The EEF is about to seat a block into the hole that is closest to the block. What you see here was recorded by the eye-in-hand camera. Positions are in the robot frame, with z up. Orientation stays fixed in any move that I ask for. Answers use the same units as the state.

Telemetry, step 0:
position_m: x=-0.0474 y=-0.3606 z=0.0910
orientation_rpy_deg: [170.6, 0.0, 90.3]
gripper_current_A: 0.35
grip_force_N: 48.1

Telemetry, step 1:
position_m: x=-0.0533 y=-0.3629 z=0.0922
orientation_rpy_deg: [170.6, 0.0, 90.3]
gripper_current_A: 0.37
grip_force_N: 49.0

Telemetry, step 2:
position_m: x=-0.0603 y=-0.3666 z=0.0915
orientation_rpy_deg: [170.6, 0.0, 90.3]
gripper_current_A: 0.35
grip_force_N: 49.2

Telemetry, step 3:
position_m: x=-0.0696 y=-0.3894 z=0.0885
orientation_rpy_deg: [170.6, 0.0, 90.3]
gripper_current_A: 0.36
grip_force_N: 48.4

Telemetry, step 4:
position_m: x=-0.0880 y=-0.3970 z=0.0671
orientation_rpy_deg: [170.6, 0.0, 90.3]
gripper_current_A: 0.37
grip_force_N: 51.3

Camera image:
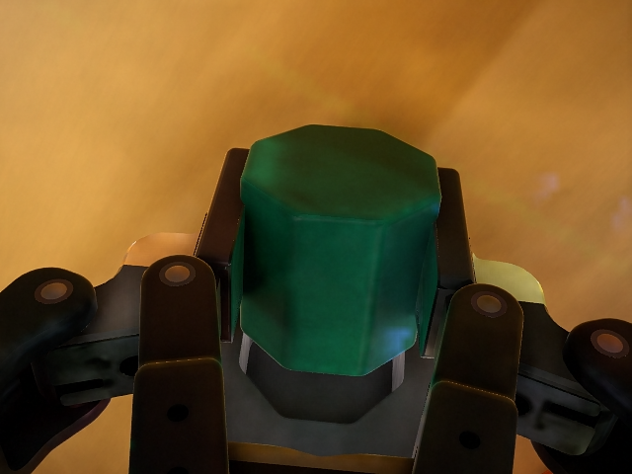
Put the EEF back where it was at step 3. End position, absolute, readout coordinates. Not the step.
x=-0.0696 y=-0.3894 z=0.0885
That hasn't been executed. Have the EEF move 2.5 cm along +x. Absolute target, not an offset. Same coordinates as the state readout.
x=-0.0630 y=-0.3970 z=0.0671
